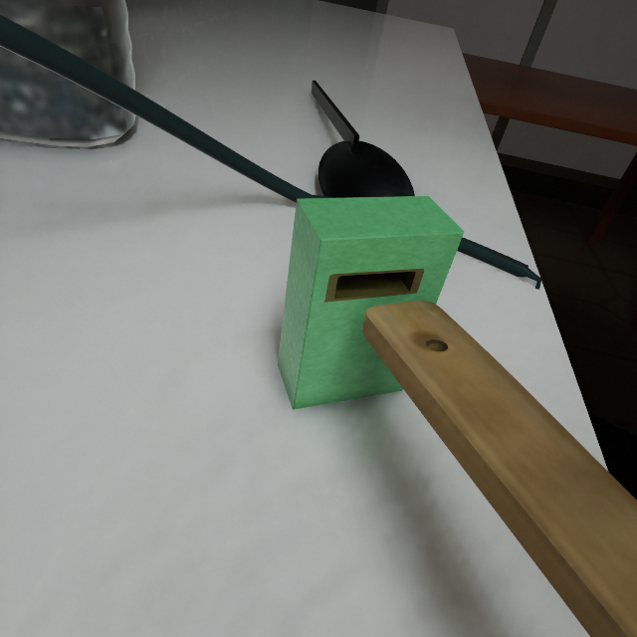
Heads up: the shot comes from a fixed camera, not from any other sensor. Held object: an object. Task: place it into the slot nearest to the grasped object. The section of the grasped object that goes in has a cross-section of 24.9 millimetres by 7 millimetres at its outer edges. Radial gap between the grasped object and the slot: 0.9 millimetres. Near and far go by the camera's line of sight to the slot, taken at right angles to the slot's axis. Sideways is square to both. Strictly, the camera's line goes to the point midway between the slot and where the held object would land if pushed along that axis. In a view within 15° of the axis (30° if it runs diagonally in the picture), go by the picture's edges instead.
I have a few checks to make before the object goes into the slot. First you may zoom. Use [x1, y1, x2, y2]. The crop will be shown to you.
[230, 210, 610, 590]
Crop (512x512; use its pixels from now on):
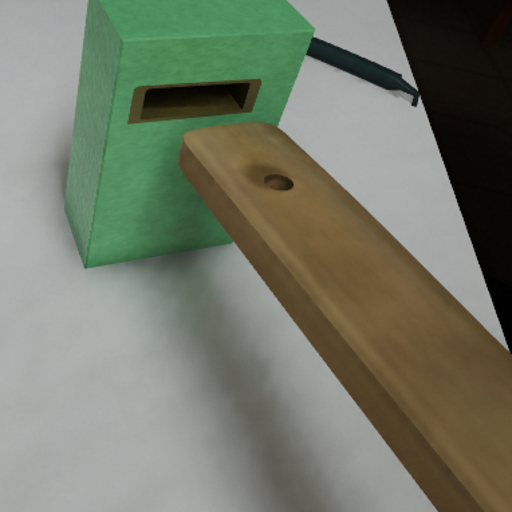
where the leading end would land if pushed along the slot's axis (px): (205, 111)
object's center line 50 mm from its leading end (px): (365, 296)
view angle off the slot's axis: 46°
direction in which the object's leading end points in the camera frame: [-0.35, -0.55, 0.76]
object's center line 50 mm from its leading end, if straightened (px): (344, 322)
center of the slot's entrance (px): (196, 100)
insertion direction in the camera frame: [-0.31, -0.65, 0.69]

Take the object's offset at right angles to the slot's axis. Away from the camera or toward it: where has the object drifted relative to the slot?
Away from it

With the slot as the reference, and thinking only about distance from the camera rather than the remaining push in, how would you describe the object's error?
Further from the camera than the target

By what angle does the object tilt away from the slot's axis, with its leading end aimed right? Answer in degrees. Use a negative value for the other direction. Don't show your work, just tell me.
-6

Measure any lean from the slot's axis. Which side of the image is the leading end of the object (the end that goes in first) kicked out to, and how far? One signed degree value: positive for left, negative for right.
6°

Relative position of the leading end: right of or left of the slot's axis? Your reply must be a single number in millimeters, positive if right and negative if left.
0.3
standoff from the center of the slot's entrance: 9.0 mm
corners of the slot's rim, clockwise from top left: (146, 89), (251, 80), (242, 110), (139, 119)

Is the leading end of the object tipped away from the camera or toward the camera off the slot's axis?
away

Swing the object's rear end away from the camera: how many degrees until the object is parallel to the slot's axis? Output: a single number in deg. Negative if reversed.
5
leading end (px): (221, 135)
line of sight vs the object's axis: 45°
